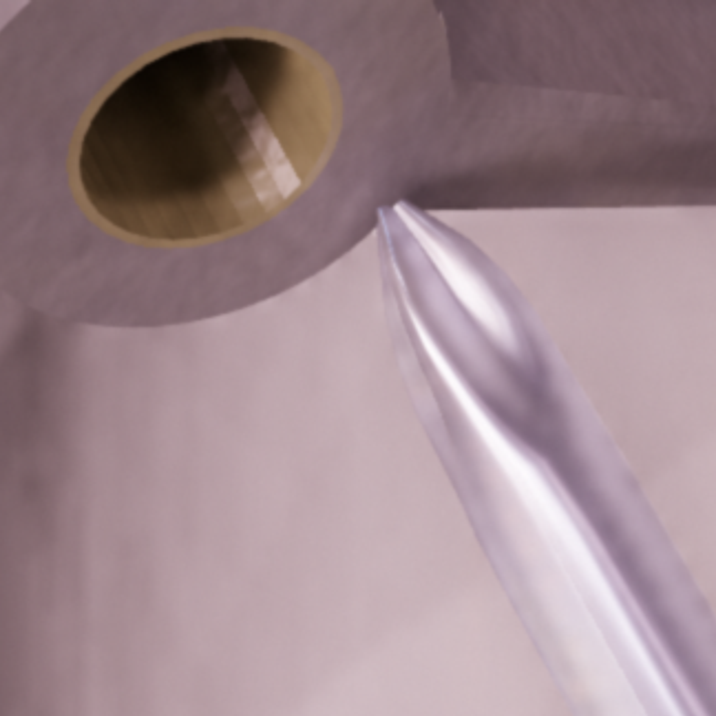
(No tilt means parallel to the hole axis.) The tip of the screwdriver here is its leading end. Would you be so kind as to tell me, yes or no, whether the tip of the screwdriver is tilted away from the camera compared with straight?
No
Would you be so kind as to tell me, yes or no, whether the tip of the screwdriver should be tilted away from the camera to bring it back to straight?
Yes
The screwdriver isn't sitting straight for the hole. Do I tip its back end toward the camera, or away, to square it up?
Toward
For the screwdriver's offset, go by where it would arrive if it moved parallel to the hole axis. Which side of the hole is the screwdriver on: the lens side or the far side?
the far side
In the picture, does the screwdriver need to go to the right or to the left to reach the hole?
It needs to go to the left.
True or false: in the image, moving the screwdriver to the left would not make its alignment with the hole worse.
True
